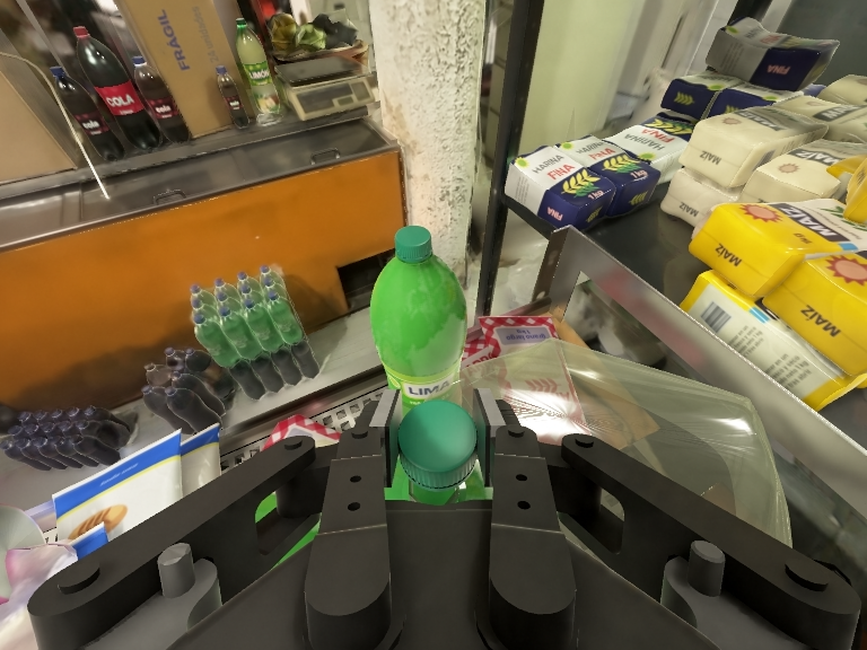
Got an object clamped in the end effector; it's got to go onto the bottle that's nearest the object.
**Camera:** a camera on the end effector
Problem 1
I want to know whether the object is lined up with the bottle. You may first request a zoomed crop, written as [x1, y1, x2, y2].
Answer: [360, 360, 530, 530]
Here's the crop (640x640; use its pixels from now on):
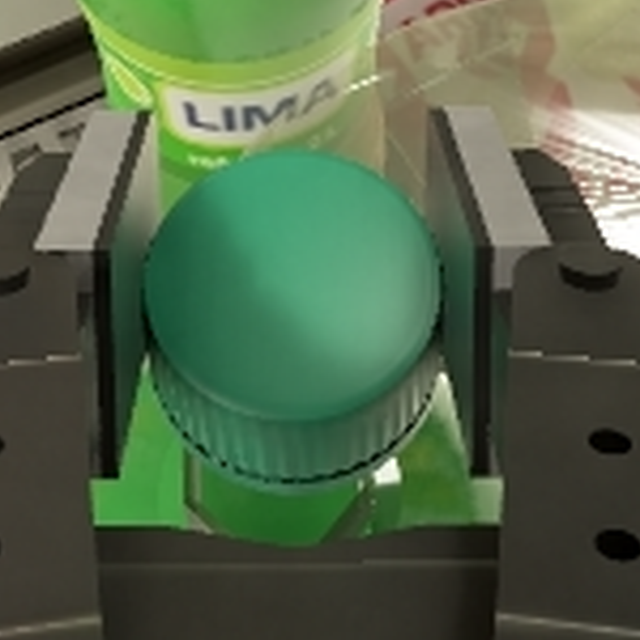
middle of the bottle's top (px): (276, 455)
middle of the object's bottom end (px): (294, 346)
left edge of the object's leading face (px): (149, 354)
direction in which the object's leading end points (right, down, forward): [0.02, 0.71, 0.71]
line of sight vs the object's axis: 26 deg
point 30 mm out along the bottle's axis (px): (270, 368)
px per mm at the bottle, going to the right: 7.8
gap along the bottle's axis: 35.9 mm
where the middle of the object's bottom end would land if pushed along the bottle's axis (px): (297, 453)
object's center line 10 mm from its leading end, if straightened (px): (293, 309)
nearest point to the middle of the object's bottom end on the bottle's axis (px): (269, 348)

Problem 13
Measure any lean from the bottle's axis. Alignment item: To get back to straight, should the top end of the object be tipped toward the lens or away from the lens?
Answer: The top end should be tipped 4° toward the lens.

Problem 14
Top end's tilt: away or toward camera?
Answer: away

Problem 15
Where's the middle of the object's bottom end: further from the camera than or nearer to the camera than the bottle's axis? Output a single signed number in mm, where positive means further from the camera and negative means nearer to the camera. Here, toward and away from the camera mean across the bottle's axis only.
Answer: +0.1

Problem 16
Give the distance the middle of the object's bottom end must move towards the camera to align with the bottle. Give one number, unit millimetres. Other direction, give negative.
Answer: +0.1

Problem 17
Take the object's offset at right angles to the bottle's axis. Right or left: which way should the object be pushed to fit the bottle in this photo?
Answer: It should be pushed to the left.
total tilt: 4 deg
